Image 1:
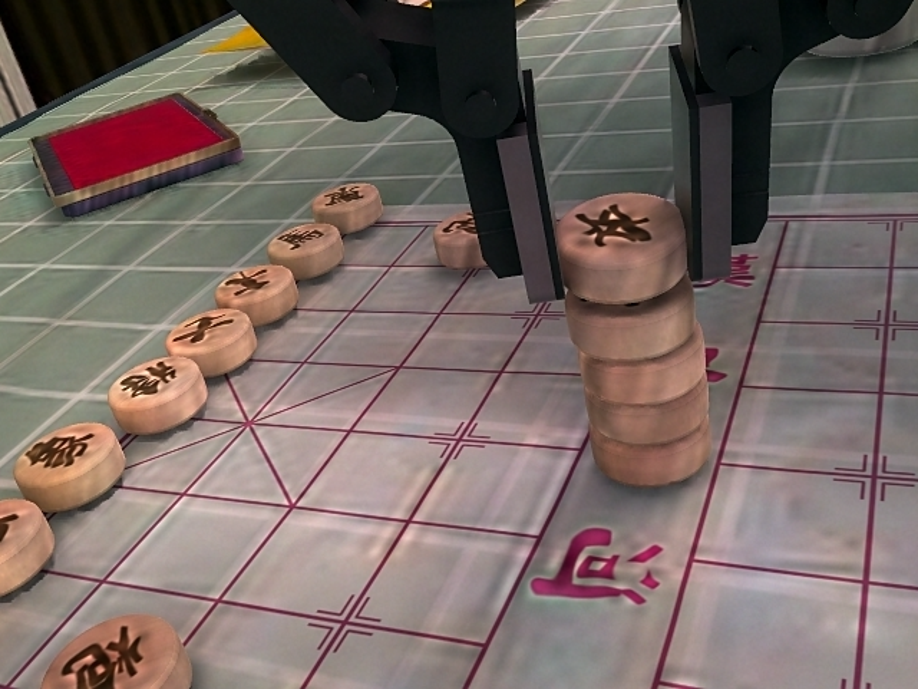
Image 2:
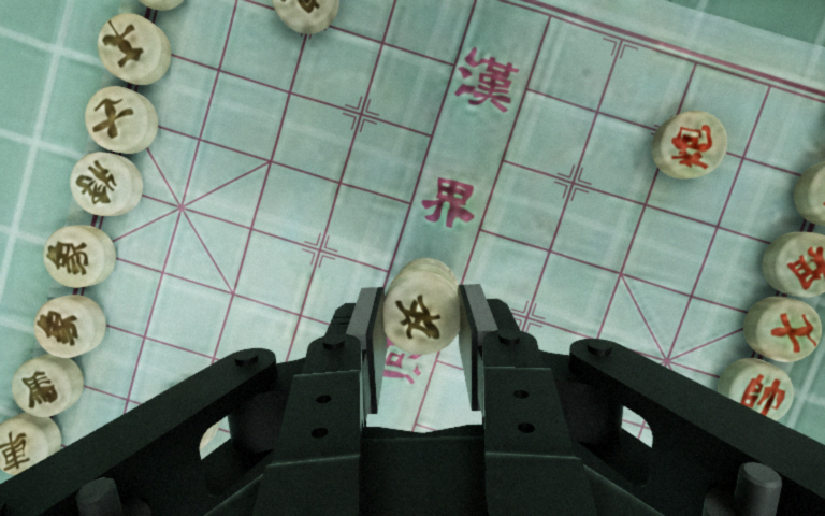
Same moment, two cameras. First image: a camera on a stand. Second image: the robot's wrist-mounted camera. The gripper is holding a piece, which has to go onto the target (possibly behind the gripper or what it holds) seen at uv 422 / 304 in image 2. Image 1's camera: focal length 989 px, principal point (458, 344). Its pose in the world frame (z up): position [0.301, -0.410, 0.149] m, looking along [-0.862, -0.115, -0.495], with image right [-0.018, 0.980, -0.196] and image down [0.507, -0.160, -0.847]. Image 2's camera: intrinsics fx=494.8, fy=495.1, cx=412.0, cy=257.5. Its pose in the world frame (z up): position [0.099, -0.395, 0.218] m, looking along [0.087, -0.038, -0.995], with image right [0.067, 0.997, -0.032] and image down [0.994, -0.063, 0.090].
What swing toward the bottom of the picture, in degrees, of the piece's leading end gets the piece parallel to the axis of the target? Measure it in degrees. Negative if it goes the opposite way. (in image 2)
8
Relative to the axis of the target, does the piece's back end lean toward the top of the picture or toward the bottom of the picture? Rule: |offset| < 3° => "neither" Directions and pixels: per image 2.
down
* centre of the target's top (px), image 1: (627, 287)
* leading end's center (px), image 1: (623, 268)
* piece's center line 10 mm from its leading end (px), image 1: (618, 224)
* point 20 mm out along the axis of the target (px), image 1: (614, 193)
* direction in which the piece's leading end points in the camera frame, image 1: [0.18, 0.77, 0.61]
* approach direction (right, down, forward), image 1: [0.20, 0.85, 0.49]
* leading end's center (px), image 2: (421, 307)
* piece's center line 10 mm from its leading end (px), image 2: (421, 318)
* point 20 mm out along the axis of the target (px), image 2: (421, 317)
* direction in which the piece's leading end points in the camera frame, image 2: [0.01, -0.22, 0.98]
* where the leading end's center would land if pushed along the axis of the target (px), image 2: (421, 305)
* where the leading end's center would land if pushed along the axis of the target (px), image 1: (625, 288)
